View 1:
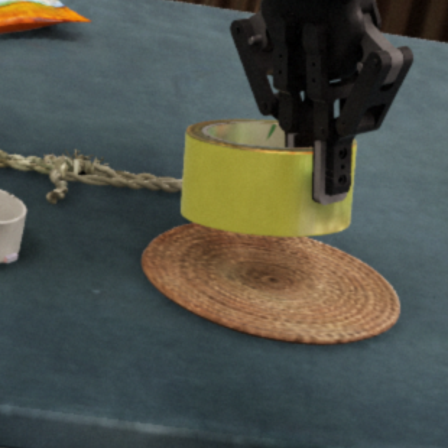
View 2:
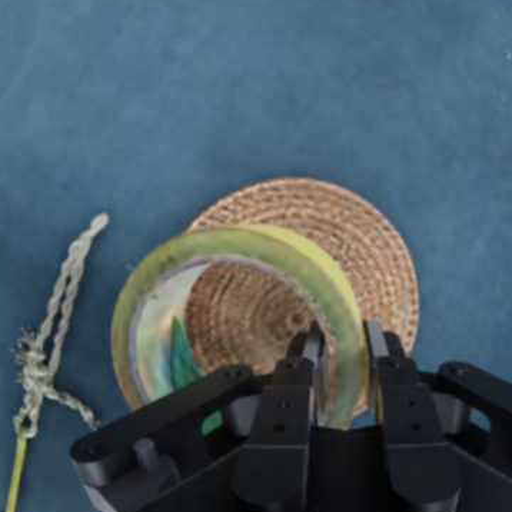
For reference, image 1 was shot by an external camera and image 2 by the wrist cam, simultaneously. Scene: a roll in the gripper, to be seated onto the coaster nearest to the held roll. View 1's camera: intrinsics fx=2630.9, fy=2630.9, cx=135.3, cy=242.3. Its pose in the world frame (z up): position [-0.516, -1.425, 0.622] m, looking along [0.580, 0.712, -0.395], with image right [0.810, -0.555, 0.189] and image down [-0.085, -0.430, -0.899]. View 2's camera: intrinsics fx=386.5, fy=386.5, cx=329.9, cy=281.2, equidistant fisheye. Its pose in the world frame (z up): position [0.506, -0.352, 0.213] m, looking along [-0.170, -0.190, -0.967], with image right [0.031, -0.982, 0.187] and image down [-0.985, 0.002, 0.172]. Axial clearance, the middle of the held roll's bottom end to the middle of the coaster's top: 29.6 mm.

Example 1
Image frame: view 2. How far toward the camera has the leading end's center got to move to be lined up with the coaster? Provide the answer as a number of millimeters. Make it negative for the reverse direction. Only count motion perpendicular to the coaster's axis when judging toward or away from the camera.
-5.9

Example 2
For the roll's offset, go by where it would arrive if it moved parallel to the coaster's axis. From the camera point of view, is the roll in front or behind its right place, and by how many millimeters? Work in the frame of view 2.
In front, 5.9 mm

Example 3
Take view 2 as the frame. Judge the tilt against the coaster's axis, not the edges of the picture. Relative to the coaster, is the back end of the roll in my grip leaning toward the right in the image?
No

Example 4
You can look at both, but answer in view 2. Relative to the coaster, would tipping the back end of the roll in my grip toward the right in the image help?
Yes

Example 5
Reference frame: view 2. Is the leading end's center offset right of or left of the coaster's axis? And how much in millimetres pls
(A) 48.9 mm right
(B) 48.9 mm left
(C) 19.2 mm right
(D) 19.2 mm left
D

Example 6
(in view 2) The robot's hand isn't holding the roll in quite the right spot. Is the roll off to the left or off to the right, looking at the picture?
It's off to the left.

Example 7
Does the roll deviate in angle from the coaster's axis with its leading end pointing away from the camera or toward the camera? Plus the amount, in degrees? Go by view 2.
away, 2.3 degrees
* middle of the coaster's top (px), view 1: x=271, y=277
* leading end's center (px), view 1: x=265, y=217
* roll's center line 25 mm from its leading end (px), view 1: x=268, y=176
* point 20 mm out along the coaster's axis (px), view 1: x=278, y=247
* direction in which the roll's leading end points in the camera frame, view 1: [-0.06, 0.97, 0.22]
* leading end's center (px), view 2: x=256, y=329
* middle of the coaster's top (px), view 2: x=291, y=317
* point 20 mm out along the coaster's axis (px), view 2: x=294, y=328
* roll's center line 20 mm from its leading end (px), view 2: x=245, y=342
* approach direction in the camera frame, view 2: [-0.19, -0.17, 0.97]
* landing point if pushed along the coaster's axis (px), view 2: x=255, y=313
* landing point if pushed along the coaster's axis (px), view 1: x=254, y=262

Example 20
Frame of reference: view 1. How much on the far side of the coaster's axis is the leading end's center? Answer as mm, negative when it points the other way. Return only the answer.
16.5
